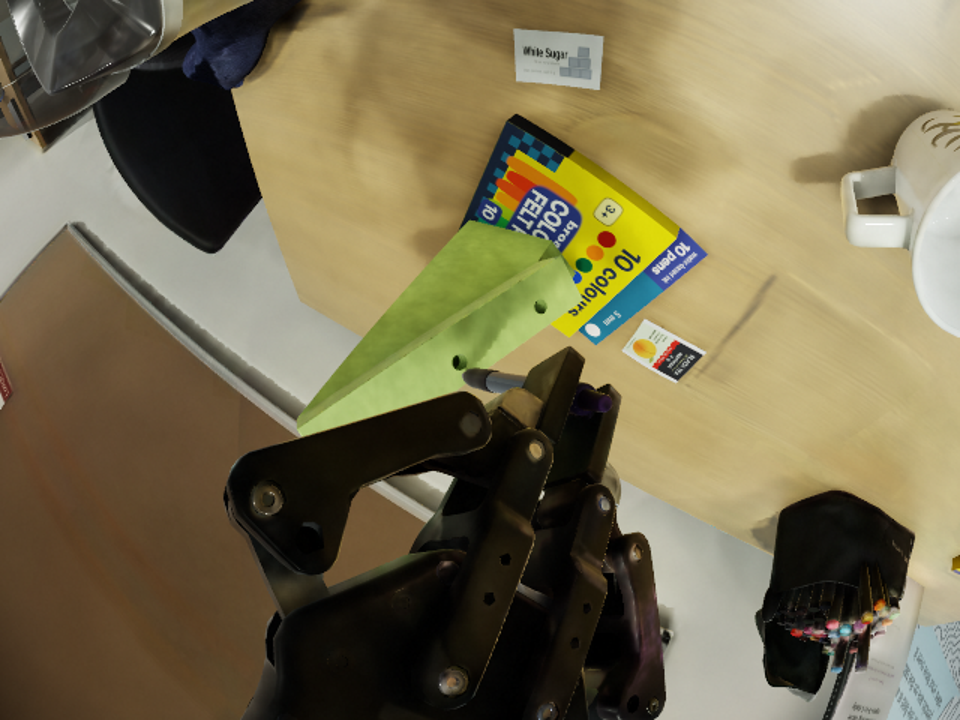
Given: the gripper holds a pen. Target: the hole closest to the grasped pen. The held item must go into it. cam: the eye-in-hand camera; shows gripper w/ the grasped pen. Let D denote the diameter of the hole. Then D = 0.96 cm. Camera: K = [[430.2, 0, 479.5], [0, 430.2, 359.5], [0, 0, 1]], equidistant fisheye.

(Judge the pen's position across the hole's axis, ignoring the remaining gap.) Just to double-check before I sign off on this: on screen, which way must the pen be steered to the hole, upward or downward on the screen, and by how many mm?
Upward, 7.2 mm
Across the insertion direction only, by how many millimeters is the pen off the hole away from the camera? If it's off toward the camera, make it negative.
+3.8 mm
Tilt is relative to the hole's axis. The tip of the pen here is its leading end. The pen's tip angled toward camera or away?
away
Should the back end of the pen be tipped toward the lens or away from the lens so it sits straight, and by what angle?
Away from the lens, 6°
